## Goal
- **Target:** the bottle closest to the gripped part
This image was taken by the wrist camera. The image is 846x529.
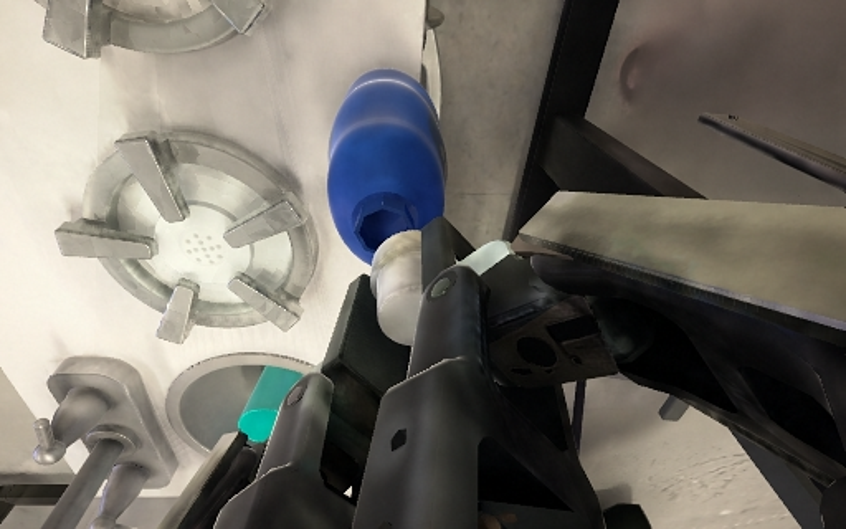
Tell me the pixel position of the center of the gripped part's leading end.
(414, 267)
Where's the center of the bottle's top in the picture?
(384, 231)
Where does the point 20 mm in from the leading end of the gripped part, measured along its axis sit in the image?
(416, 310)
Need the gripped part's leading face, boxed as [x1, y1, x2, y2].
[372, 229, 456, 300]
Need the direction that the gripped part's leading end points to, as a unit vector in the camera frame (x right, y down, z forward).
[-0.04, -0.54, 0.84]
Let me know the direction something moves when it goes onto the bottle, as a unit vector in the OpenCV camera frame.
[-0.04, -0.55, 0.83]
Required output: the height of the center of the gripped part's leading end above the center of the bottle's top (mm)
19 mm
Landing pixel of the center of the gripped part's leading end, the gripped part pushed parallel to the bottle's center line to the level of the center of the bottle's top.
(413, 234)
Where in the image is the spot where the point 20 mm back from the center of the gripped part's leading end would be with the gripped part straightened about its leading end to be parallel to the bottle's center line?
(416, 311)
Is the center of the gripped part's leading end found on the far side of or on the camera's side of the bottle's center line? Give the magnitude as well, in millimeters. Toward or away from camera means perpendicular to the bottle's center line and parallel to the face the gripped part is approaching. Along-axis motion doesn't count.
Far side, 1 mm
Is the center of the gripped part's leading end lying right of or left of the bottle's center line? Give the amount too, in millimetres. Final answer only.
Right, 9 mm
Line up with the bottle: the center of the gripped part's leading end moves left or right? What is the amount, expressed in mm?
Left, 9 mm
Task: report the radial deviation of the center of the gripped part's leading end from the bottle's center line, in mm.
9 mm
